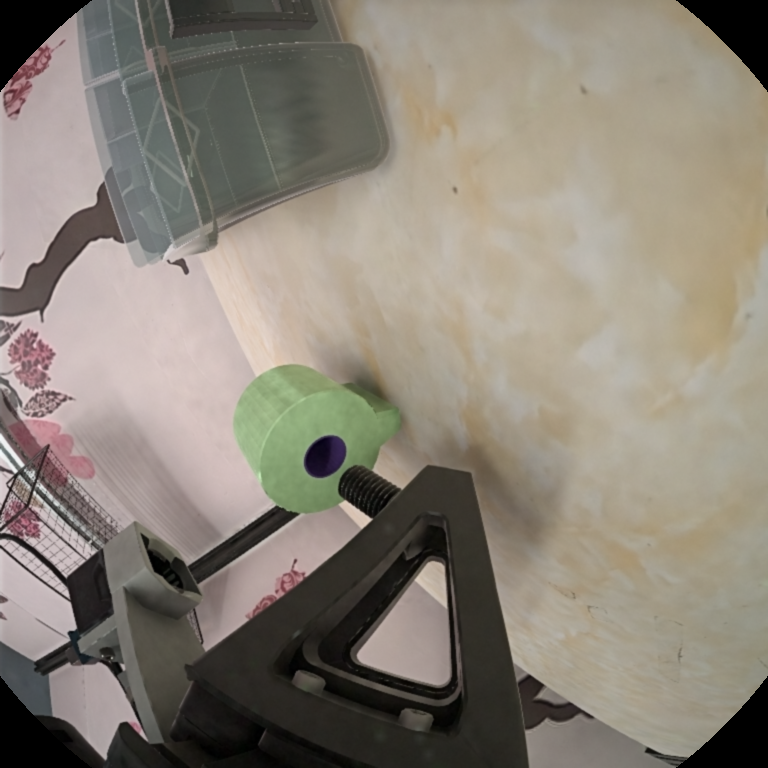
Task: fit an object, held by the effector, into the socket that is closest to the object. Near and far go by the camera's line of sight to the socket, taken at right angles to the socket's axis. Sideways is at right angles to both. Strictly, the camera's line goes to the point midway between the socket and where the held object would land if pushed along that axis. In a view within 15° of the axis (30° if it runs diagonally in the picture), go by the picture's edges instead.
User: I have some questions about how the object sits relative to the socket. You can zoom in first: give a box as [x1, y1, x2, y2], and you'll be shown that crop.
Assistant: [260, 350, 470, 560]
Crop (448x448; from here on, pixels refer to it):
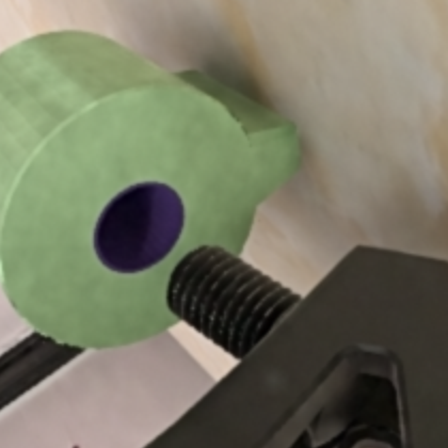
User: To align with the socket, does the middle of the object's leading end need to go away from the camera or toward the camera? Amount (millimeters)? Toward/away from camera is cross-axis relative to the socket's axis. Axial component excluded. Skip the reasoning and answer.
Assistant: toward, 5 mm
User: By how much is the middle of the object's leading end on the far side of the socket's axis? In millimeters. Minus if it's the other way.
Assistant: 5
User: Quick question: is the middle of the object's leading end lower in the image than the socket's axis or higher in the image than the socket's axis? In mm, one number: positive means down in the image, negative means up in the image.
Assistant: 0
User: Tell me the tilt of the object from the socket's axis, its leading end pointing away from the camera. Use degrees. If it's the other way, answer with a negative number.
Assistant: -11.3
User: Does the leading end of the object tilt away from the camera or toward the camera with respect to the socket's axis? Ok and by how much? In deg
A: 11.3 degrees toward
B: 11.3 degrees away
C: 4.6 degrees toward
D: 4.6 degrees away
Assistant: A
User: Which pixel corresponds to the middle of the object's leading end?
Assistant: (191, 277)
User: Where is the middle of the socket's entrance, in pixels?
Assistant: (140, 228)
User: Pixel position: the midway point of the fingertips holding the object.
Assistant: (398, 331)
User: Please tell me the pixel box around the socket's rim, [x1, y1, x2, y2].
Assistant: [97, 186, 180, 269]
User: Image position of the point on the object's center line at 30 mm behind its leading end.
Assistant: (337, 373)
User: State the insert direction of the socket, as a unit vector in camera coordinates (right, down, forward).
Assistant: [-0.61, -0.29, 0.74]
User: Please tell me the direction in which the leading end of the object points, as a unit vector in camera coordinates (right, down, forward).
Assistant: [-0.76, -0.33, 0.57]
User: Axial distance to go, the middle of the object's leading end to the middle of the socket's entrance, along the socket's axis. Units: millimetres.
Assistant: 12 mm
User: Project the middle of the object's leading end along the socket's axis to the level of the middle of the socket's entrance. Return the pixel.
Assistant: (154, 243)
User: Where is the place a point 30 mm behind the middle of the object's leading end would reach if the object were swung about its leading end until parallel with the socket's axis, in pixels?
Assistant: (308, 382)
